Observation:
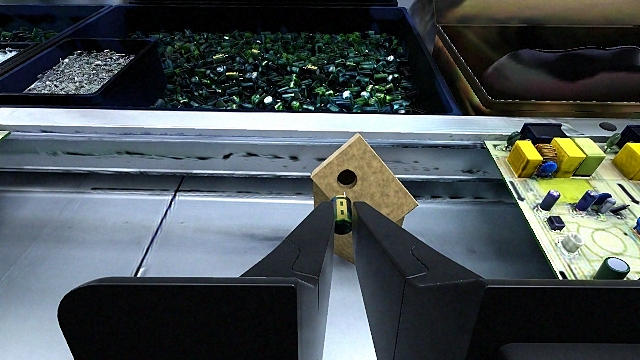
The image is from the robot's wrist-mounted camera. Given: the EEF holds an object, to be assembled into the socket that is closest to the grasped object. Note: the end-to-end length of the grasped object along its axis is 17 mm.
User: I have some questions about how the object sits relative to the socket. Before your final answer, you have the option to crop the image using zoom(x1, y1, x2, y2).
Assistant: zoom(300, 150, 400, 250)
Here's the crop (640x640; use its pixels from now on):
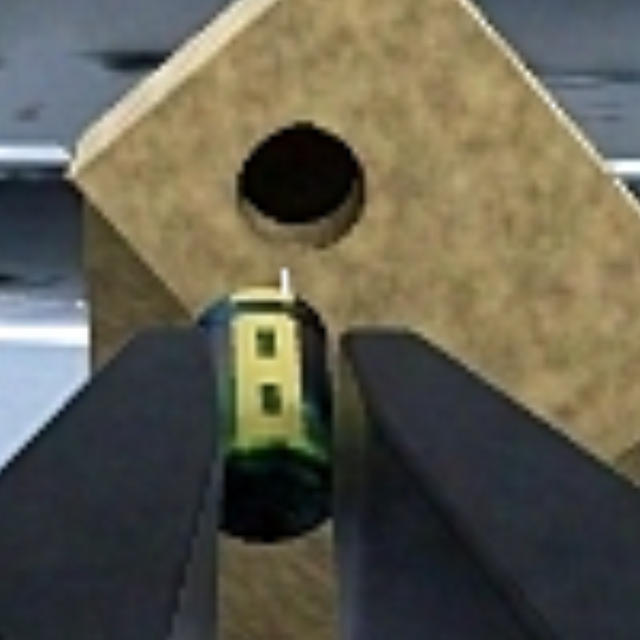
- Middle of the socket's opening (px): (301, 189)
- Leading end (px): (256, 292)
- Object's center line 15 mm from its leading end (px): (266, 466)
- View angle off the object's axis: 41°
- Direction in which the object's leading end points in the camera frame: [0.01, -0.61, 0.79]
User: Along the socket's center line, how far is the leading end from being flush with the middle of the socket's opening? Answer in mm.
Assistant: Unclear from nearly end-on: roughly 18 to 35 mm. A side view would settle it.
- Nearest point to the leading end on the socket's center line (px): (321, 289)
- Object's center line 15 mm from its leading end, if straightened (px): (261, 361)
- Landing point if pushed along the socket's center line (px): (249, 192)
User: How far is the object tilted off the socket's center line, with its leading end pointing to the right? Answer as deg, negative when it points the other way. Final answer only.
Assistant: -2
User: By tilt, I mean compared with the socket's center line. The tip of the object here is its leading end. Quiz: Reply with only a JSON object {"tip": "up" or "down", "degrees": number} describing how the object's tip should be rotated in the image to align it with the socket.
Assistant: {"tip": "down", "degrees": 26}
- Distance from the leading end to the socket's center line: 4 mm
